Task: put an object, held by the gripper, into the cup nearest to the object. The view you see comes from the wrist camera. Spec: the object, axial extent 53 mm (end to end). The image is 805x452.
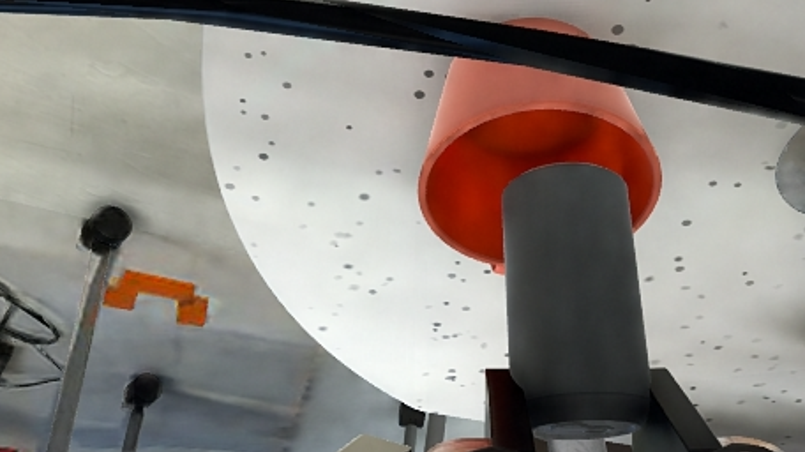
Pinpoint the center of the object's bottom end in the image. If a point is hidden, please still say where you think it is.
(563, 186)
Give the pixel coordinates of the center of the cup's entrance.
(539, 196)
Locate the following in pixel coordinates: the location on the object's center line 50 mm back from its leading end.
(582, 413)
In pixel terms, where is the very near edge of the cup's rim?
(528, 111)
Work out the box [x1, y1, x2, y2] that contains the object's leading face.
[502, 157, 624, 212]
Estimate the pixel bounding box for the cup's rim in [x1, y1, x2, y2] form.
[426, 110, 653, 265]
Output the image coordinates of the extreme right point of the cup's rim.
(654, 183)
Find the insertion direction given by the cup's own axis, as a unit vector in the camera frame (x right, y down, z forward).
[-0.01, -0.74, 0.67]
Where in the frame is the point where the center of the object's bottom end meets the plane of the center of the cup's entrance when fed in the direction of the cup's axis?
(561, 171)
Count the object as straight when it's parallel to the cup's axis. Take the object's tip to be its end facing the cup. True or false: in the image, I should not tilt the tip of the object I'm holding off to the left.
False
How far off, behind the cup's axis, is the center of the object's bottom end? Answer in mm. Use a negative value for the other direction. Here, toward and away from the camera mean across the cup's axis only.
-7.5
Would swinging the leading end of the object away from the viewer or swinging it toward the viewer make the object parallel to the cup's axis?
Away
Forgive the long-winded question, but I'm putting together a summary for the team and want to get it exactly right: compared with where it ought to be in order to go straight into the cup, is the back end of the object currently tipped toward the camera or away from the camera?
Away
